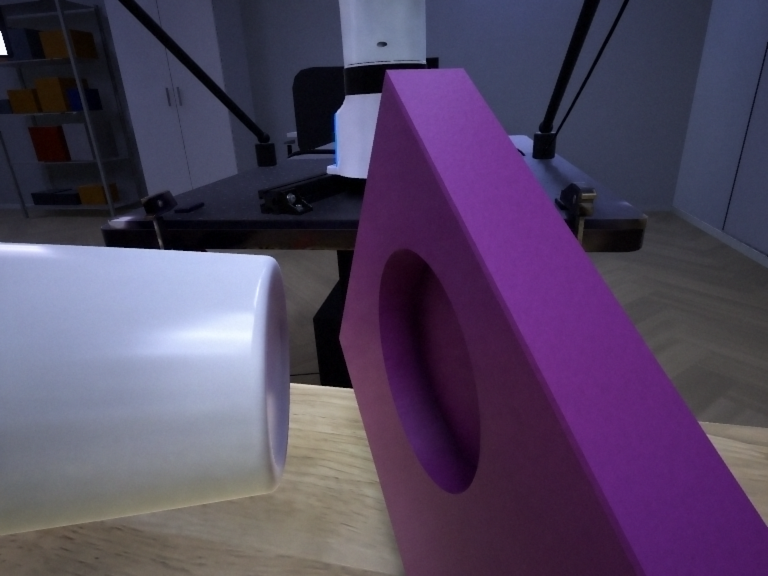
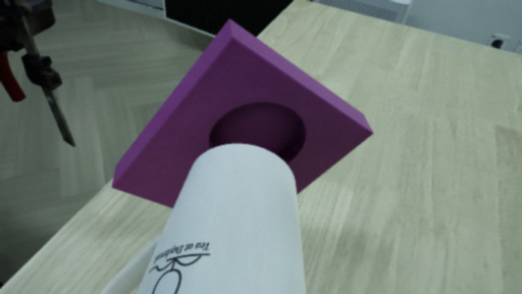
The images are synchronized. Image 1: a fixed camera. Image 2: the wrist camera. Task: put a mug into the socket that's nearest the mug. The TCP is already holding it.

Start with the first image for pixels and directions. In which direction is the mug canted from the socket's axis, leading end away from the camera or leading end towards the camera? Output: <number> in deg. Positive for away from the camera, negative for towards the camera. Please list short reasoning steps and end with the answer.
If it were straight, the mug would be seen about 87° from end-on
It's seen about 97° from end-on
Its rear end leans 97 - 87 = 10° away from the camera, so its leading end points towards the camera
Answer: -10
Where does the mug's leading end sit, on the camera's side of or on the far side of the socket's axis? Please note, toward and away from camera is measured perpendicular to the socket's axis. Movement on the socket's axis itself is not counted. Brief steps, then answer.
The first image: leading end at (281, 369), socket at (417, 367)
The second image: leading end at (243, 181), socket at (257, 141)
Let g be the gap along the axis, d the offset away from the first image's camera, and s the offset downward in the first image
s ≈ -8.3 mm
In the first image it looks 40.2 mm out along the axis: 0.94 g + 0.33 d + 0.01 s = 40.2
In the second image it looks -14.2 mm across the axis (right is positive): -0.94 d + 0.34 s = -14.2
Solving: g = 38.6 mm, d = 12.1 mm
Answer: far side
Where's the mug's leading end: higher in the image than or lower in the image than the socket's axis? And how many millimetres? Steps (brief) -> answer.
Leading end at (281, 369), socket at (417, 367)
Gap along the axis ≈ 38.4 mm
Pushed straight in, it lands at (400, 344)
Its miss has a component of 26.6 px up in the image
Scale that way ≈ 3.23 px/mm
Offset = 26.6 / 3.23 = 8.2 mm
Answer: 8.2 mm higher
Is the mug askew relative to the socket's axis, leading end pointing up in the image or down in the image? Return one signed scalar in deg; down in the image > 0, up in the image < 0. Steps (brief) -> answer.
Leading end at (281, 369)
50 mm back along its center line: (107, 377)
If it were straight, that would be at (95, 408)
The difference has a component of 30.0 px up in the image
At about 3.58 px/mm, that's 30.0 / 3.58 = 8.4 mm
Its rear end leans asin(8.4 / 50) = 10° that way, so its leading end points down in the image
Answer: 10
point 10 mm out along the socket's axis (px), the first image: (386, 374)
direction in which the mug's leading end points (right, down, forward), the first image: [0.99, -0.03, 0.10]
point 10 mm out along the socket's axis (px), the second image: (259, 150)
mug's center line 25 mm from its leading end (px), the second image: (238, 211)
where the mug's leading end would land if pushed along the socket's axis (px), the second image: (238, 141)
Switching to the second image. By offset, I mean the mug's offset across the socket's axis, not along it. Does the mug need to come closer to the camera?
No.
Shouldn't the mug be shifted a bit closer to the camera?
No
